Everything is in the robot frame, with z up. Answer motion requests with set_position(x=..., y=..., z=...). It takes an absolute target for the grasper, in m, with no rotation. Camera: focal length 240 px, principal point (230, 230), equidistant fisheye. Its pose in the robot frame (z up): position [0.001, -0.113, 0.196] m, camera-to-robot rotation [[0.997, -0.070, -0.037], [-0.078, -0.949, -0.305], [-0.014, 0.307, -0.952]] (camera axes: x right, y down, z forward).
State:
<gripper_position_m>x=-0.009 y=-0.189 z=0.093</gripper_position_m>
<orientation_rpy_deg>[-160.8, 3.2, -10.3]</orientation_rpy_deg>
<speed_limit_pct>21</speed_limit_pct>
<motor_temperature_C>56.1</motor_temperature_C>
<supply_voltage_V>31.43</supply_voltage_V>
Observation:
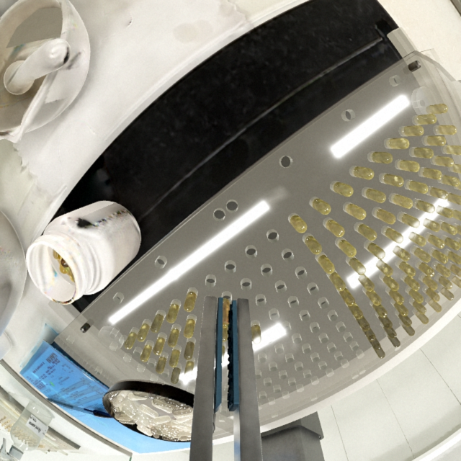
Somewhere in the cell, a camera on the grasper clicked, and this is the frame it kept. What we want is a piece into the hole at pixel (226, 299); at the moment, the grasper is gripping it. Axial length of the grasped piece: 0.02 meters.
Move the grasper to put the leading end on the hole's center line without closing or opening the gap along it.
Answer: set_position(x=-0.009, y=-0.195, z=0.093)
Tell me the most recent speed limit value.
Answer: 21%
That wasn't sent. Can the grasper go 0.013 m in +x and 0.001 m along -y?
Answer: set_position(x=0.004, y=-0.190, z=0.093)
